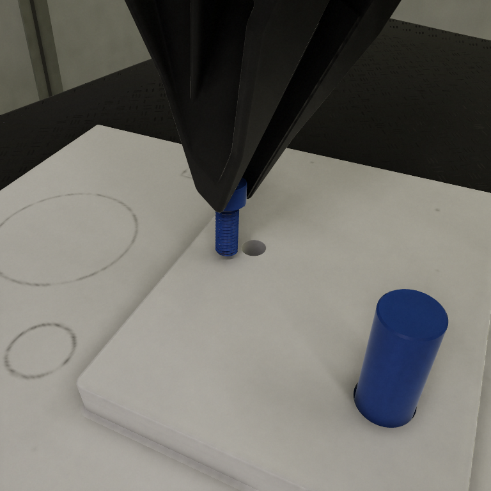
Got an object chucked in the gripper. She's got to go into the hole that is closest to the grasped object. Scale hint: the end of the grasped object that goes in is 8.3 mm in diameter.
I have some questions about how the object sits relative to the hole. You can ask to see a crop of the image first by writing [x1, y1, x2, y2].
[160, 180, 290, 310]
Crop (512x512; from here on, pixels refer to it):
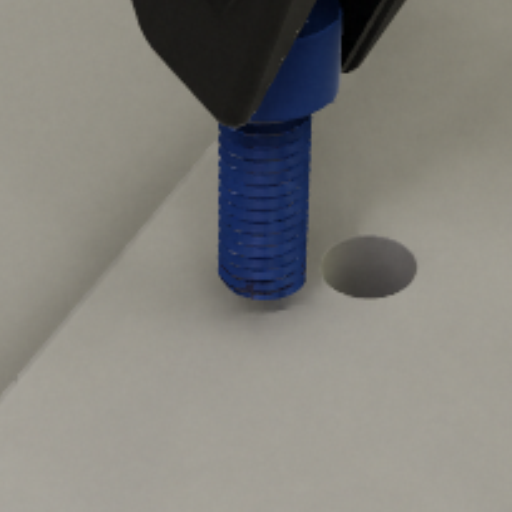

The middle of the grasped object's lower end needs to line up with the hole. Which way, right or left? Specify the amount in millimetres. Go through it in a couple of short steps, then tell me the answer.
Leading end at (261,275), hole at (368,265)
Gap along the axis ≈ 2.1 mm
Pushed straight in, it lands at (262,292)
Its miss has a component of 106.3 px left
Scale that way ≈ 10.61 px/mm
Offset = 106.3 / 10.61 = 10.0 mm
Final answer: right, 10.0 mm

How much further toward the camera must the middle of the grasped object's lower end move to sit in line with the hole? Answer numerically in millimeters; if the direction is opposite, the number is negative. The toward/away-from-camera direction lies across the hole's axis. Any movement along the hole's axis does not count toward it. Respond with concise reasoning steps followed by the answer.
Leading end at (261,275), hole at (368,265)
Gap along the axis ≈ 2.1 mm
Pushed straight in, it lands at (262,292)
Its miss has a component of 24.7 px toward the camera
Scale that way ≈ 6.99 px/mm
Offset = 24.7 / 6.99 = 3.5 mm
Final answer: -3.5

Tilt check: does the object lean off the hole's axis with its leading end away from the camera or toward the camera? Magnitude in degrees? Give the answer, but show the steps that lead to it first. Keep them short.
Leading end at (261,275)
10 mm back along its center line: (262,184)
If it were straight, that would be at (258,190)
The difference has a component of 6.5 px away from the camera
At about 6.95 px/mm, that's 6.5 / 6.95 = 0.9 mm
Its back end leans asin(0.9 / 10) = 5° that way, so its leading end points toward the camera
Final answer: toward, 5°

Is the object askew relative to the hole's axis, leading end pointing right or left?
left

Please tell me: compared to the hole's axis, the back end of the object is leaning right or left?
right

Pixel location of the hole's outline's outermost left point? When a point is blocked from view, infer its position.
(320,266)

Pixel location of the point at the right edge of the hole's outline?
(416,264)

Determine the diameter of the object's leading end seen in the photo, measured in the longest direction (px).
88 px

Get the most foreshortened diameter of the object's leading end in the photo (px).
51 px

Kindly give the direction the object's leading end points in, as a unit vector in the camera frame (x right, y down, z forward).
[-0.03, 0.82, 0.57]
